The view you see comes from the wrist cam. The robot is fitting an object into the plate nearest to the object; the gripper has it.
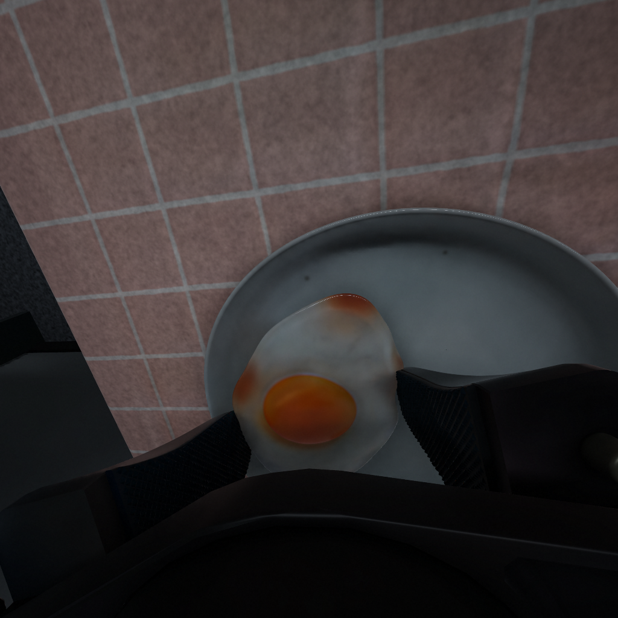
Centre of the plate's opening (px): [394, 423]
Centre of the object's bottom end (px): [319, 404]
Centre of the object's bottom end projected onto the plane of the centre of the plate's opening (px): [322, 390]
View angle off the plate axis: 45°
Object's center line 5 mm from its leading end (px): [320, 413]

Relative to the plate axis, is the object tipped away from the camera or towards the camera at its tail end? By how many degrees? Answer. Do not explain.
Towards, 1°

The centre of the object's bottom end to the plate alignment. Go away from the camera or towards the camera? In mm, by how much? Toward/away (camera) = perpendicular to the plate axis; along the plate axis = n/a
Away, 15 mm

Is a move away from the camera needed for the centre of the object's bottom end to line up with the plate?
Yes
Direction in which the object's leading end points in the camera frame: [-0.05, -0.38, 0.92]

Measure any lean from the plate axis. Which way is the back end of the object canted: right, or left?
It's canted right.

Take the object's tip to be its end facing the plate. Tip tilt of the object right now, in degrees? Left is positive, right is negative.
+13°
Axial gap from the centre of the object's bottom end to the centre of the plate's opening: 9 mm
